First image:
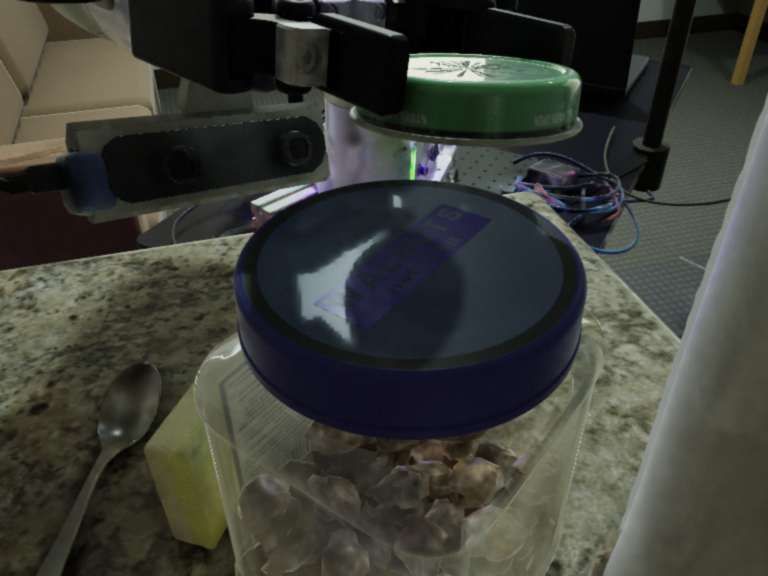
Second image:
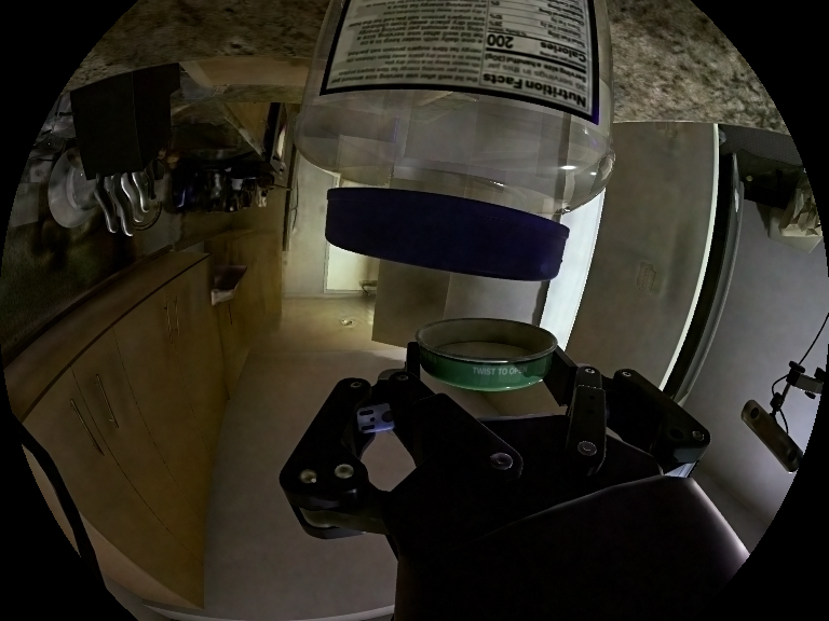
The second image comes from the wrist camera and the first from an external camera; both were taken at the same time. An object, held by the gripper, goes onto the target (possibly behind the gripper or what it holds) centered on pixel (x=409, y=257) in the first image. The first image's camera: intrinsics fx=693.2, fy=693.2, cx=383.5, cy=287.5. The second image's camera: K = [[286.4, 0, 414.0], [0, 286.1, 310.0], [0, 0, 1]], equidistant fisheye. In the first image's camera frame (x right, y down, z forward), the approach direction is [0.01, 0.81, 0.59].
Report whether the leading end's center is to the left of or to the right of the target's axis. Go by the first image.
right
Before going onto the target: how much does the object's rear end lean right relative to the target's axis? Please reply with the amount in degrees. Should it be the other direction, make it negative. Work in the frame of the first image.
+1
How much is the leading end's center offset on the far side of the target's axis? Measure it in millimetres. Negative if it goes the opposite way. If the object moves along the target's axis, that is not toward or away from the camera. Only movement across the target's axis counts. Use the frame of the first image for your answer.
+25.9
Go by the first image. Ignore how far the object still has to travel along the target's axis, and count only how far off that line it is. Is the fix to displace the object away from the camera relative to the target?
No
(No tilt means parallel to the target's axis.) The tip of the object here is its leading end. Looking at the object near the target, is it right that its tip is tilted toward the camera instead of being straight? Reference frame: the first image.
Yes
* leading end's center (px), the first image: [464, 119]
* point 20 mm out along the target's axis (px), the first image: [410, 203]
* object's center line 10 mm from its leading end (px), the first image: [466, 87]
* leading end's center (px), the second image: [486, 333]
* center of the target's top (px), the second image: [442, 251]
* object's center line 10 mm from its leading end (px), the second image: [485, 351]
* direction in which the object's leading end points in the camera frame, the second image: [-0.01, -0.98, -0.20]
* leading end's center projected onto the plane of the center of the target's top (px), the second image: [502, 263]
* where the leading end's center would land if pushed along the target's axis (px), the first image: [457, 218]
